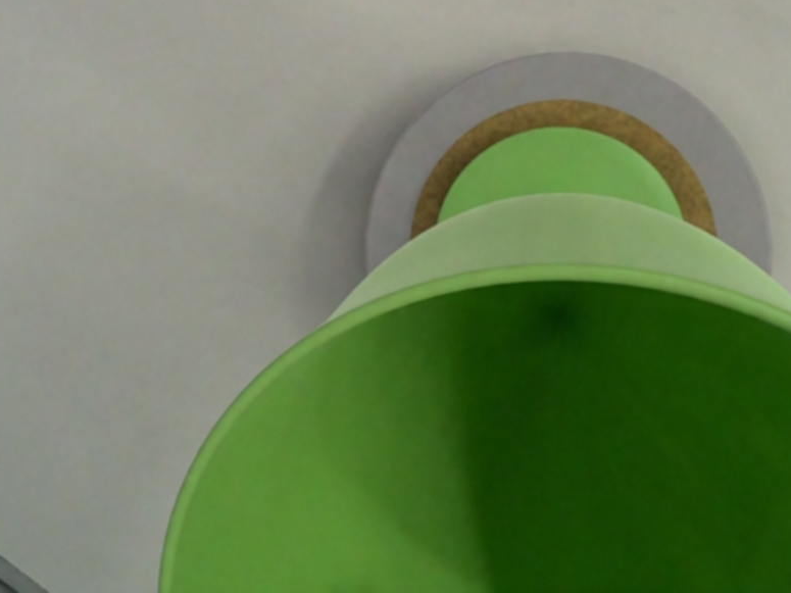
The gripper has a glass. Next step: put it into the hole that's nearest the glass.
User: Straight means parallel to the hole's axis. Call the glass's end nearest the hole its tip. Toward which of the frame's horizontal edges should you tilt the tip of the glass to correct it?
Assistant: Toward the bottom edge
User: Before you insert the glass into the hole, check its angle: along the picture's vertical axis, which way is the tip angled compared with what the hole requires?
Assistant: Up
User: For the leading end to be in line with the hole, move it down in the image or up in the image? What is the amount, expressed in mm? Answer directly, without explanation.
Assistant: Down, 0.5 mm
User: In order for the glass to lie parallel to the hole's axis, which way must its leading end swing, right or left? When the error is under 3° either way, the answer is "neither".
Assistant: neither
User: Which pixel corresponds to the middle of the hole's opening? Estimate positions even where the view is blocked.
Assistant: (557, 249)
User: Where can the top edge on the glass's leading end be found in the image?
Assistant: (556, 126)
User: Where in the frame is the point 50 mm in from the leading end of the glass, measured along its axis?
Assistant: (558, 299)
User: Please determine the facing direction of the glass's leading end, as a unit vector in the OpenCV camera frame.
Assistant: [0.18, -0.18, 0.97]
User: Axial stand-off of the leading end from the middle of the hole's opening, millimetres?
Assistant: Hard to tell when looking along the axis: about 8 to 33 mm. A side view would settle it.
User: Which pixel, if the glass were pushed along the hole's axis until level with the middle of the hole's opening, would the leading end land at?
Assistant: (557, 248)
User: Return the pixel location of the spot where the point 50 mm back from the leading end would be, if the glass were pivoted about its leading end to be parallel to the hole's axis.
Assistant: (553, 256)
